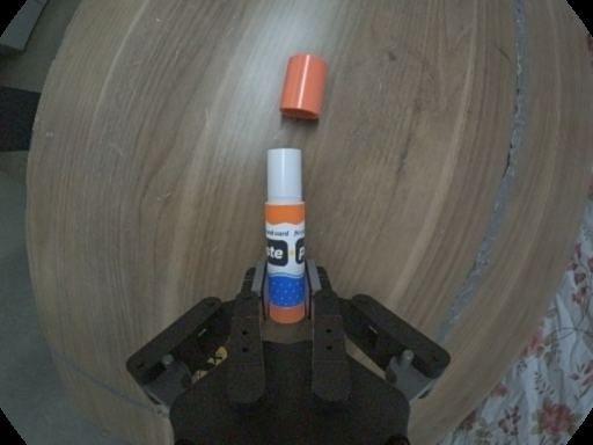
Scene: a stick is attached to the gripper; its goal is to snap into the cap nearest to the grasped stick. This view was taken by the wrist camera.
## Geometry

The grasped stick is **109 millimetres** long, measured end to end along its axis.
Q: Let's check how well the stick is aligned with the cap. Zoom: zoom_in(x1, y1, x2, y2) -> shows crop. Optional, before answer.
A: zoom_in(150, 100, 390, 340)
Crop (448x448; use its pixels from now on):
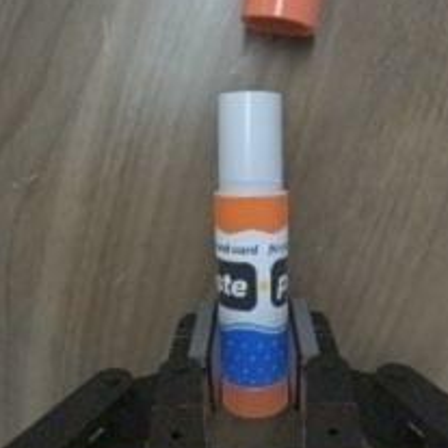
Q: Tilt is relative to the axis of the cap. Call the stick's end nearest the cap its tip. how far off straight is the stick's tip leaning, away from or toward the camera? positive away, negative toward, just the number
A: +4°
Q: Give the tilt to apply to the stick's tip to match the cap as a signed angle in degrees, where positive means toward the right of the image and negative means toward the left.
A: +10°
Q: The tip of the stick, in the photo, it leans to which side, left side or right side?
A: left
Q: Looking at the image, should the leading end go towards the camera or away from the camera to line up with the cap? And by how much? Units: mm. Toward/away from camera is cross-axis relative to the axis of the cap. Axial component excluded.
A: Can't tell exactly from this view: somewhere between 10 mm towards and 4 mm away. I'd look again from closer, or from another side.
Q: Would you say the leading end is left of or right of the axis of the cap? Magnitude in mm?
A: 5 mm left
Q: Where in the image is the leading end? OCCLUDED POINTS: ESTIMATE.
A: (249, 95)
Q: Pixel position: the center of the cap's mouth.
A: (277, 25)
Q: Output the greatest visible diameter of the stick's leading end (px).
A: 63
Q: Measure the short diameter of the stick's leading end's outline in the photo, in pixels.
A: 8
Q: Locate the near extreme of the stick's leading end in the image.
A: (249, 91)
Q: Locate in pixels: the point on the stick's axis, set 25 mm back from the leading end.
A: (250, 172)
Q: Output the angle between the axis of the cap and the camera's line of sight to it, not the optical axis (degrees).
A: 77
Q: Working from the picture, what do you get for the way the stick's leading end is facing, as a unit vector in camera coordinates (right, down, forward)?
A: [-0.01, -0.99, -0.17]
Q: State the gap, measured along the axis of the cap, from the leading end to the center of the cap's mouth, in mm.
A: 24
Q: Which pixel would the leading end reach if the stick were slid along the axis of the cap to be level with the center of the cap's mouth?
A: (261, 23)
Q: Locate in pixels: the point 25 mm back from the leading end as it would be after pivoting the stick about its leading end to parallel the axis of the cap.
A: (237, 170)
